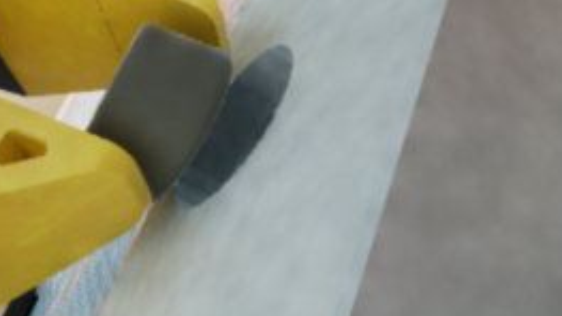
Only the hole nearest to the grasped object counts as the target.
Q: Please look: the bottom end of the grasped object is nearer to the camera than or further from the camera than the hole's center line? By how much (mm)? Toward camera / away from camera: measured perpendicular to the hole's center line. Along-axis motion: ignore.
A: 4.8 mm further
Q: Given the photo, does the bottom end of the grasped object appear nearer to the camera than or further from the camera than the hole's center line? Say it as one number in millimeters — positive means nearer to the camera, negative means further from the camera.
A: -4.8
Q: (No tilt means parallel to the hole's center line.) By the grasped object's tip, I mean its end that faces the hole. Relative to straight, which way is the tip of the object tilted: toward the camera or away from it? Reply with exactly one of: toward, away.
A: toward
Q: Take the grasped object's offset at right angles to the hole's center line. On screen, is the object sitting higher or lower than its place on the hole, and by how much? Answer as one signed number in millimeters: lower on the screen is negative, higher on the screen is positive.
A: -3.4 mm
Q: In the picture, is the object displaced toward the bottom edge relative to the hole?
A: Yes
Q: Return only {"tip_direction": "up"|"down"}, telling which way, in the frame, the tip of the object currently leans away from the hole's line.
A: {"tip_direction": "up"}
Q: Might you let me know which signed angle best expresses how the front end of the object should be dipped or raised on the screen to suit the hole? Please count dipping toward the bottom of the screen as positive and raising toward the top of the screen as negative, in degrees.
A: +3°
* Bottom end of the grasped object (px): (189, 132)
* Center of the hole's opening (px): (227, 127)
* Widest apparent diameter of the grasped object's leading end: 172 px
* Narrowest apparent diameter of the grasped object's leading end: 32 px
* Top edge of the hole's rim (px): (282, 43)
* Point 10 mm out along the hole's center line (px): (166, 91)
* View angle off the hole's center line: 73 degrees
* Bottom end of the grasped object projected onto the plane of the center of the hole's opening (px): (206, 142)
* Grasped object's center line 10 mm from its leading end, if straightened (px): (132, 99)
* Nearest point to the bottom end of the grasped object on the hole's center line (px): (209, 116)
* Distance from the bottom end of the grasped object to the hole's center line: 5.8 mm
